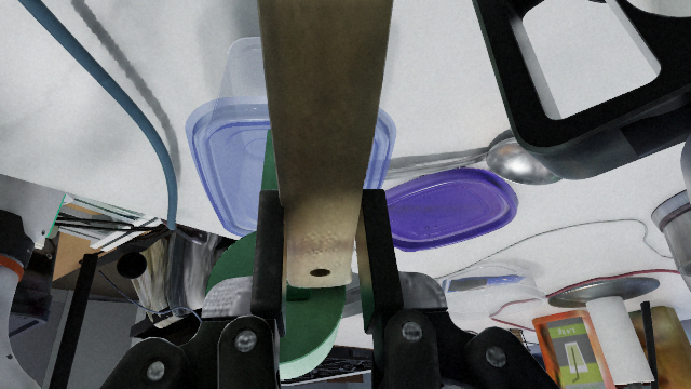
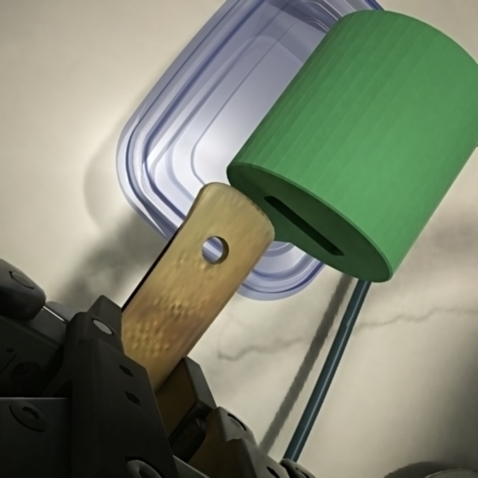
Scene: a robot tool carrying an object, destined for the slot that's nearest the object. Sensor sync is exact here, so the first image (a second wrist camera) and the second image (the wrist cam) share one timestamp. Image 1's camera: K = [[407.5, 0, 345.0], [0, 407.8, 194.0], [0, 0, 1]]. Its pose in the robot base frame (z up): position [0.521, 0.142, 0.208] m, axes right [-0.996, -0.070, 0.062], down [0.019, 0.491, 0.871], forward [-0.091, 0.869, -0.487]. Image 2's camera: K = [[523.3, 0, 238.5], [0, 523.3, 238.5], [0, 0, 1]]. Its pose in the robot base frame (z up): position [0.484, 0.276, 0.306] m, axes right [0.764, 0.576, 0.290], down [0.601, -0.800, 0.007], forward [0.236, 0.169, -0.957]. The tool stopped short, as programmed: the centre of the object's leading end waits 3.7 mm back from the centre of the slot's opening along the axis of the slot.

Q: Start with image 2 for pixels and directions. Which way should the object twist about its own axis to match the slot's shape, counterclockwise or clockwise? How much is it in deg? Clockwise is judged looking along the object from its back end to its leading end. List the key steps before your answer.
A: Across its leading end, its midline runs from (226, 179) to (271, 216)
Matched to the slot, that would run from (225, 179) to (271, 216)
So it's rolled about 0°
Answer: 0 degrees
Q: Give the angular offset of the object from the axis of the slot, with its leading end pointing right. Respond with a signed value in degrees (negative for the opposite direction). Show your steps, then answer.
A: Leading end at (248, 198)
50 mm back along its center line: (149, 333)
If it were straight, that would be at (149, 334)
The difference has a component of 1.5 px left
At about 3.43 px/mm, that's 1.5 / 3.43 = 0.4 mm
Its back end leans asin(0.4 / 50) = 0° that way
Answer: 0
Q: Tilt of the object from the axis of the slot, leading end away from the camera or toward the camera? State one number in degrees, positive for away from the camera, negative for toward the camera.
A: -3
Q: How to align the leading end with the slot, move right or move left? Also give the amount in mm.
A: Right, 18.9 mm
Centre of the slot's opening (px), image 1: (276, 290)
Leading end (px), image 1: (320, 281)
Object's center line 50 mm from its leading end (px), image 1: (322, 228)
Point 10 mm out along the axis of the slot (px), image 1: (274, 283)
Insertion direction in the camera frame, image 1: [-0.07, 0.49, 0.87]
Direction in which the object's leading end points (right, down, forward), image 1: [-0.06, 0.53, 0.85]
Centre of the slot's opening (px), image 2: (304, 226)
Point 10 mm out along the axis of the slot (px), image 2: (286, 252)
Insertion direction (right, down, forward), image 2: [0.58, -0.80, 0.17]
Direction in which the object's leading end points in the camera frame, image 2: [0.59, -0.80, 0.13]
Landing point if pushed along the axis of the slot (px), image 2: (255, 189)
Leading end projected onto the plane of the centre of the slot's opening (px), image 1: (320, 283)
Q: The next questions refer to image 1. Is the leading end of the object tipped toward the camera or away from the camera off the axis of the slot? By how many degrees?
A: Toward, 3 degrees
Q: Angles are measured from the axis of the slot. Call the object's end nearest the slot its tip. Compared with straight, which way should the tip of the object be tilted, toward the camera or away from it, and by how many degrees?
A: Away from the camera, 3°
